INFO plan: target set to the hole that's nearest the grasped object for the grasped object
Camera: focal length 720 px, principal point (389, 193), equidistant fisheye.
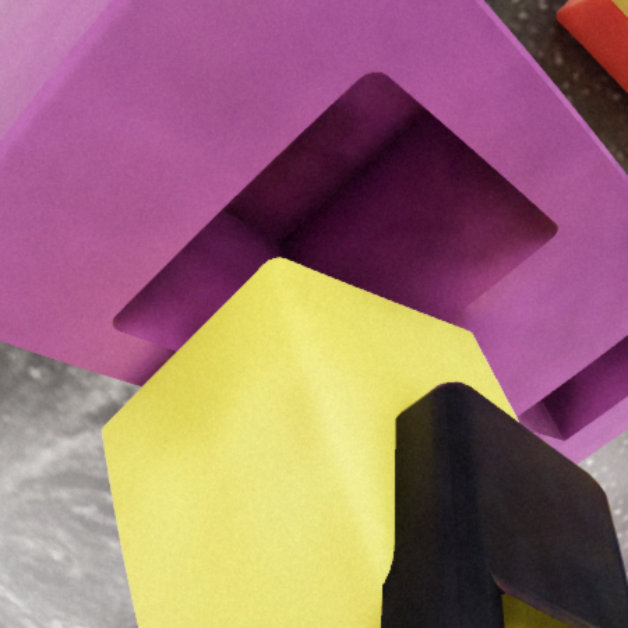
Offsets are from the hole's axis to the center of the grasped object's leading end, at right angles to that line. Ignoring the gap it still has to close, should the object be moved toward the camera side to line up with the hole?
Yes
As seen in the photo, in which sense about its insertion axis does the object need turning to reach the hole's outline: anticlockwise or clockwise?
clockwise
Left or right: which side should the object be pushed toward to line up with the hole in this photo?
right
